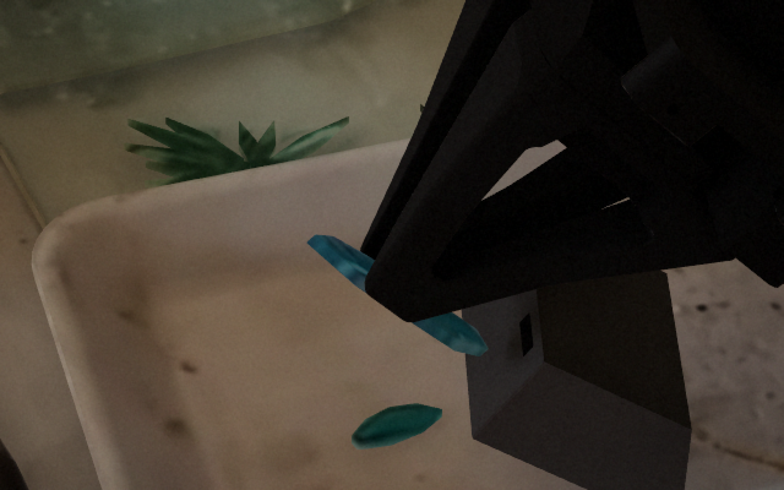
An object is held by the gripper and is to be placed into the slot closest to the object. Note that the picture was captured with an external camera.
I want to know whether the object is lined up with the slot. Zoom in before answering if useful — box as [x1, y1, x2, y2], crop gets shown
[390, 270, 570, 450]
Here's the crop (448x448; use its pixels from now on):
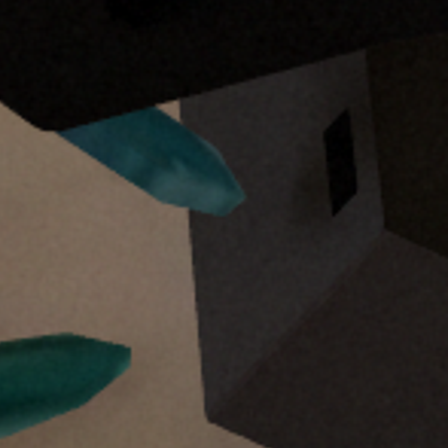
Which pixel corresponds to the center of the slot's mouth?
x=340, y=161
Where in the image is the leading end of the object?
x=234, y=201
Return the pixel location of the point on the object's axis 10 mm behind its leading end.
x=152, y=147
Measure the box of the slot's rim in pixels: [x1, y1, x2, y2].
[323, 105, 358, 218]
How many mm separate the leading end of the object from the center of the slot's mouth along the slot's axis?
6.3 mm
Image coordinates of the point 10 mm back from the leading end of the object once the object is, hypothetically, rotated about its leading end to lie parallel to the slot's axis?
x=141, y=158
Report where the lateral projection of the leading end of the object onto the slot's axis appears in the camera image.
x=282, y=134
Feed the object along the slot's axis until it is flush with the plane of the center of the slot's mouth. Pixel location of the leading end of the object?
x=292, y=227
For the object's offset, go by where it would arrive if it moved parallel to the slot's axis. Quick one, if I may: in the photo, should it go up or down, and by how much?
Up, 7.1 mm
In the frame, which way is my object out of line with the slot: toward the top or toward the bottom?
bottom
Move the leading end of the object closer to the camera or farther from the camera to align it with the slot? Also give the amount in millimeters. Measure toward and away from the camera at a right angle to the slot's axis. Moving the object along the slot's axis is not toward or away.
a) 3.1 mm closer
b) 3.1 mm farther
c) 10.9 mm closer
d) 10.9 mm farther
a
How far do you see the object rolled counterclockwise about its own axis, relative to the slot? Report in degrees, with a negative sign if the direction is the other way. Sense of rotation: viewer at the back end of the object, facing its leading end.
+5
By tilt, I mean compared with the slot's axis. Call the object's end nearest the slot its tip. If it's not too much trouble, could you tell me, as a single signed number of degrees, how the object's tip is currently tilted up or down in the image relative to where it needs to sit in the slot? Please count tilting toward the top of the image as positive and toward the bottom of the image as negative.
-7°
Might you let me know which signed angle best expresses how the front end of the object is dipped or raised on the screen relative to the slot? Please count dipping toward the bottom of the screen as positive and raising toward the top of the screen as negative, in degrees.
+7°
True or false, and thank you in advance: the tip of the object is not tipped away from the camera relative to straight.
False
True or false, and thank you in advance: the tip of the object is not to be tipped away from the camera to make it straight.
True
